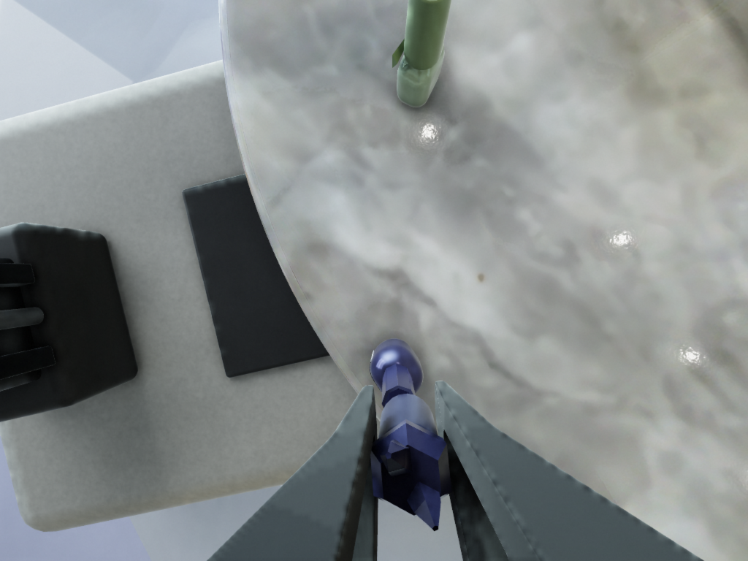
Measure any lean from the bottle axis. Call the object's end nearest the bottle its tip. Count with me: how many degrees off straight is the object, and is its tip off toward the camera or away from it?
9 degrees, away from the camera.
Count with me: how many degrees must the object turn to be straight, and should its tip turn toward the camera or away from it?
9 degrees, toward the camera.
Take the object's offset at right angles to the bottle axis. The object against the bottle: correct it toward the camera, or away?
away
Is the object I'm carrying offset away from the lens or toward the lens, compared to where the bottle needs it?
It's offset toward the lens.
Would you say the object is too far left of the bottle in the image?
No
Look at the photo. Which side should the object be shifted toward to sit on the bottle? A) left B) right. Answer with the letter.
A
